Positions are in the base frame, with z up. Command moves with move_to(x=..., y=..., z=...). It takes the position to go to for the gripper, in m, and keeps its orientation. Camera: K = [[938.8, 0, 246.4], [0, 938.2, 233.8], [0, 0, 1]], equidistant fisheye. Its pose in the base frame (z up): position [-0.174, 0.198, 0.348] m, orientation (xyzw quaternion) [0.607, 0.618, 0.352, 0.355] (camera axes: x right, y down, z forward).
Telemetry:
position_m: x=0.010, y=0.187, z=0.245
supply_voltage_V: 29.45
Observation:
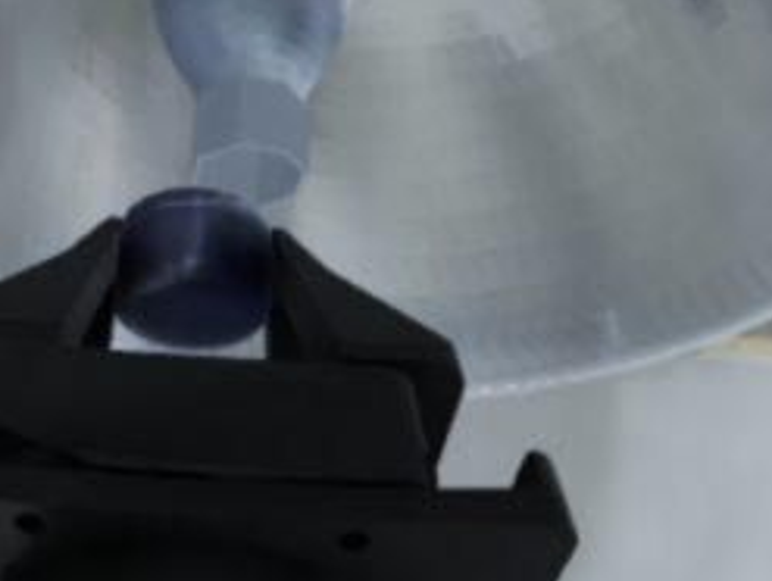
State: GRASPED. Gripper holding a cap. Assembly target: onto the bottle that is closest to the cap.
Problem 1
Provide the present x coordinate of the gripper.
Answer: 0.010
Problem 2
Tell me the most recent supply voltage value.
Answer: 29.45 V
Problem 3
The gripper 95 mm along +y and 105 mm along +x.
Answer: move_to(x=0.115, y=0.282, z=0.245)
